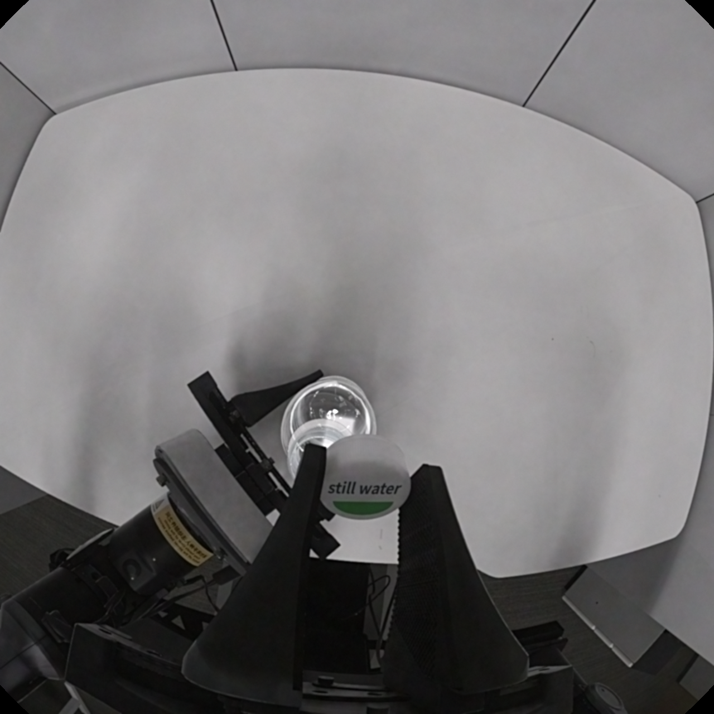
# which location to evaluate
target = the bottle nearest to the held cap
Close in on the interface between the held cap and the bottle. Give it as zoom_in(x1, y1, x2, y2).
zoom_in(300, 370, 520, 590)
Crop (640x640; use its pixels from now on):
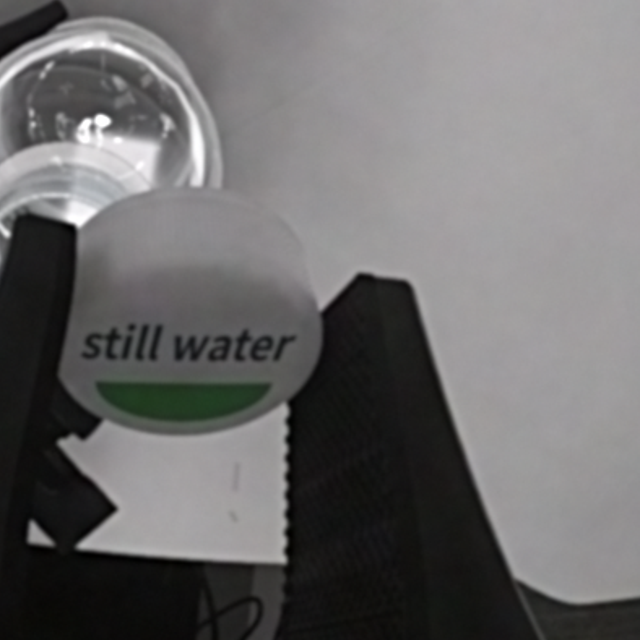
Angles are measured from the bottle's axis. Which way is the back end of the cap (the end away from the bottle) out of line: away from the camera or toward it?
Away from the camera
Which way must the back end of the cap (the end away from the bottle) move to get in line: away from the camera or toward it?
Toward it
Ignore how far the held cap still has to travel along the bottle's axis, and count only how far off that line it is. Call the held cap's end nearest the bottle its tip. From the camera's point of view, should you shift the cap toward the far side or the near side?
The far side
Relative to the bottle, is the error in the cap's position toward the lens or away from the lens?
Toward the lens
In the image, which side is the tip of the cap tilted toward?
Left
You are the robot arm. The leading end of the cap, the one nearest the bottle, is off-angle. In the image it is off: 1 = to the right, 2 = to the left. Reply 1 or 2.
2
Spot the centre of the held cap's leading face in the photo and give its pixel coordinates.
(182, 286)
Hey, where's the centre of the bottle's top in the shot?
(56, 276)
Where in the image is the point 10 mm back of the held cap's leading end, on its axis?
(187, 344)
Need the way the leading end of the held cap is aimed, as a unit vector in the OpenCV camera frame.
[-0.04, -0.40, 0.92]
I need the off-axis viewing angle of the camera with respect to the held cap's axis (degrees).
43
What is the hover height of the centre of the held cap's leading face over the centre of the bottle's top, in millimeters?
15
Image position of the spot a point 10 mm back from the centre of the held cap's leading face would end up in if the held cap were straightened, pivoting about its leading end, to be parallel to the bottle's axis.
(186, 312)
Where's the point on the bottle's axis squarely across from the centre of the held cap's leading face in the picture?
(47, 310)
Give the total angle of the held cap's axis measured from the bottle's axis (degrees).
25
